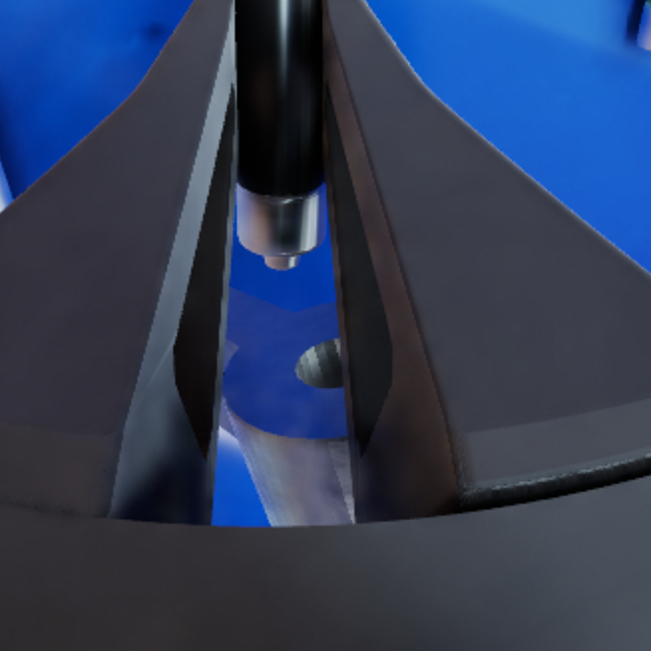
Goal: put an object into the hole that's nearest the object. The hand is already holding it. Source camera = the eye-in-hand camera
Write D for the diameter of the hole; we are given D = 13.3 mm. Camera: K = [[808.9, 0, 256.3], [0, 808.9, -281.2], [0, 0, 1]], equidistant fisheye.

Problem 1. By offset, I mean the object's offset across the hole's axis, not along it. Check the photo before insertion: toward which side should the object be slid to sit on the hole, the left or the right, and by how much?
The right, 4 mm
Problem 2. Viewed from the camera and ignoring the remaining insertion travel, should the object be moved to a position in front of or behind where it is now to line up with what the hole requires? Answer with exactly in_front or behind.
behind
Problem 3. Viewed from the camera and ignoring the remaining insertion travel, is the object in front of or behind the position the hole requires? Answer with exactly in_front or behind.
in_front
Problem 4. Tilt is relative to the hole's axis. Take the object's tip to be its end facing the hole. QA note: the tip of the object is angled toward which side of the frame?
Left
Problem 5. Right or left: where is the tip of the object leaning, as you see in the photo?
left
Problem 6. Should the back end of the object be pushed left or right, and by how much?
Left, 12°
